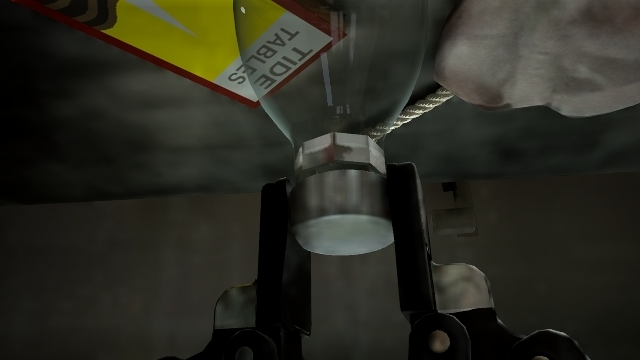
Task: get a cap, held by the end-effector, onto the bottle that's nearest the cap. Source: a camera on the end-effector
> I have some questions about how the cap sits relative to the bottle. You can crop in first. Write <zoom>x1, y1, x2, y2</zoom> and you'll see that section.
<zoom>240, 90, 410, 260</zoom>
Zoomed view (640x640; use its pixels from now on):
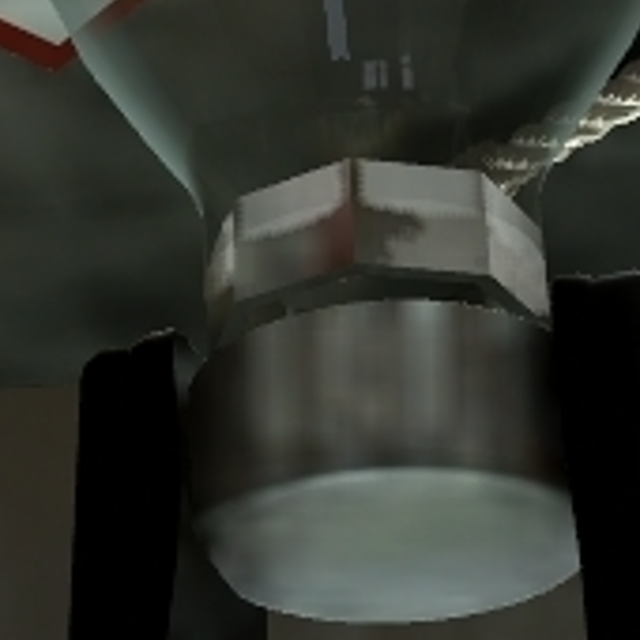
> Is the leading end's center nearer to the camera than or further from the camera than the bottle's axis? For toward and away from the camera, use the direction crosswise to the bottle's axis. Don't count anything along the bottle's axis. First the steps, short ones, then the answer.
Leading end at (389, 401), bottle at (377, 347)
Gap along the axis ≈ 3.0 mm
Pushed straight on, it lands at (387, 364)
Its miss has a component of 17.3 px further from the camera
Scale that way ≈ 6.25 px/mm
Offset = 17.3 / 6.25 = 2.8 mm
=> further
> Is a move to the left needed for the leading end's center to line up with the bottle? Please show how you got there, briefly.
Leading end at (389, 401), bottle at (377, 347)
Gap along the axis ≈ 3.0 mm
Pushed straight on, it lands at (387, 364)
Its miss has a component of 9.7 px to the right
Scale that way ≈ 13.79 px/mm
Offset = 9.7 / 13.79 = 0.7 mm
=> yes
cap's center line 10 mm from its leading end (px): (395, 527)
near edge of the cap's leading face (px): (385, 297)
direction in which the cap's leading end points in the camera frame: [-0.02, -0.87, 0.49]
